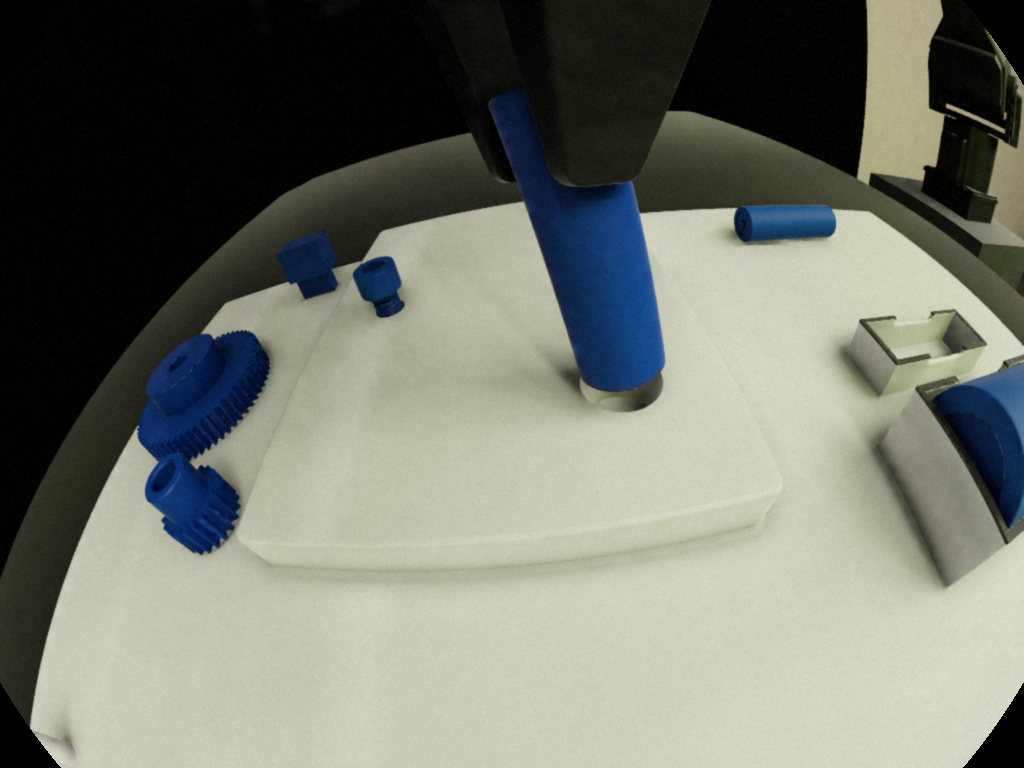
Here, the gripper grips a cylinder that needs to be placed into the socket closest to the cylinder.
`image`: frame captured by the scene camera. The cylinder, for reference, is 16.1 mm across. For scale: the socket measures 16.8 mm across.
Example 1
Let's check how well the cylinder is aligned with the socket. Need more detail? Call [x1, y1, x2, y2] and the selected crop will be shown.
[490, 160, 890, 560]
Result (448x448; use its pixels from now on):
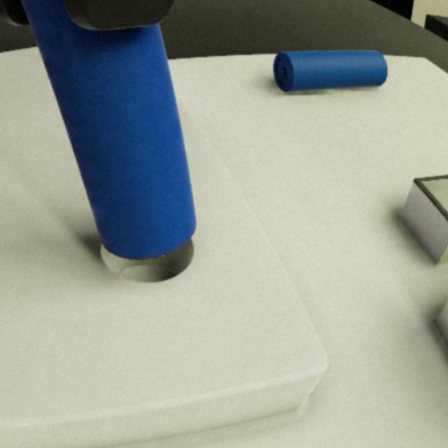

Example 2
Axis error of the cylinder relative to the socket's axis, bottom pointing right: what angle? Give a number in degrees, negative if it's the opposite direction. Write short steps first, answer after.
Bottom at (148, 229)
30 mm back along its center line: (103, 51)
If it were straight, that would be at (145, 52)
The difference has a component of 42.8 px left
At about 7.7 px/mm, that's 42.8 / 7.7 = 5.6 mm
Its top leans asin(5.6 / 30) = 11° that way, so its bottom points right
Answer: 11

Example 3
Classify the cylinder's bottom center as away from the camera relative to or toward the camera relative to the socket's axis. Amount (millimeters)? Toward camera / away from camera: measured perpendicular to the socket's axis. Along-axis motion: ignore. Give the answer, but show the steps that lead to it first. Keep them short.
Bottom at (148, 229), socket at (147, 246)
Gap along the axis ≈ 7.5 mm
Pushed straight in, it lands at (147, 261)
Its miss has a component of 14.4 px toward the camera
Scale that way ≈ 3.99 px/mm
Offset = 14.4 / 3.99 = 3.6 mm
Answer: Toward, 3.6 mm

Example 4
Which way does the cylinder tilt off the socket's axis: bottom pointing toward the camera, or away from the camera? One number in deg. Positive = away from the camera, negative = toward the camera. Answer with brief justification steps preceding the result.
If it were straight, the cylinder would be seen about 48° from end-on
It's seen about 53° from end-on
Its top leans 53 - 48 = 5° away from the camera, so its bottom points toward the camera
Answer: -5

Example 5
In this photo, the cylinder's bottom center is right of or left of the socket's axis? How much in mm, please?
Right, 0.1 mm

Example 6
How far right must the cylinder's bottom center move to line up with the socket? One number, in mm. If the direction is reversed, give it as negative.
-0.1
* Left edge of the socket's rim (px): (101, 245)
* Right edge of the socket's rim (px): (193, 248)
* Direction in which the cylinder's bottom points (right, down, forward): [0.33, 0.76, 0.56]
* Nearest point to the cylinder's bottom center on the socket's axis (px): (147, 215)
